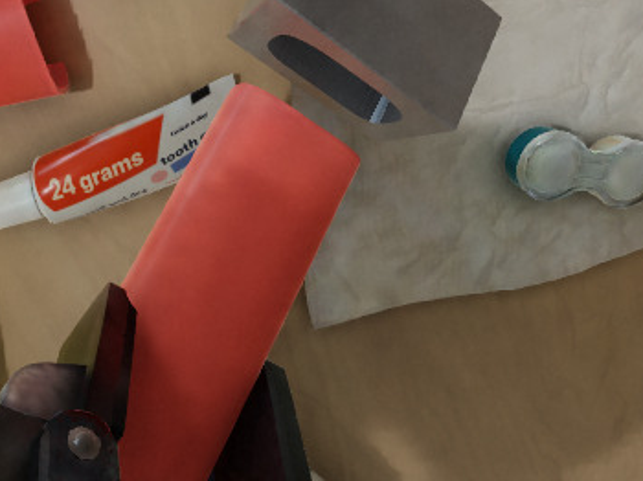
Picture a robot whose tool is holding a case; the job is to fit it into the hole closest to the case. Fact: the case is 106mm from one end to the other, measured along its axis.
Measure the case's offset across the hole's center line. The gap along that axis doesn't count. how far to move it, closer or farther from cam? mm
closer, 5 mm
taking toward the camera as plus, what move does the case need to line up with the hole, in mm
+5 mm
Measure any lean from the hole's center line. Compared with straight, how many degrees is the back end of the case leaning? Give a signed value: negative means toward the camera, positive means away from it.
-7°
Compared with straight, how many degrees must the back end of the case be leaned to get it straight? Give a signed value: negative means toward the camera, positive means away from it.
+7°
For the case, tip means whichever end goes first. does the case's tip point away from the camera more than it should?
yes
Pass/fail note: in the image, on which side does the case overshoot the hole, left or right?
Left
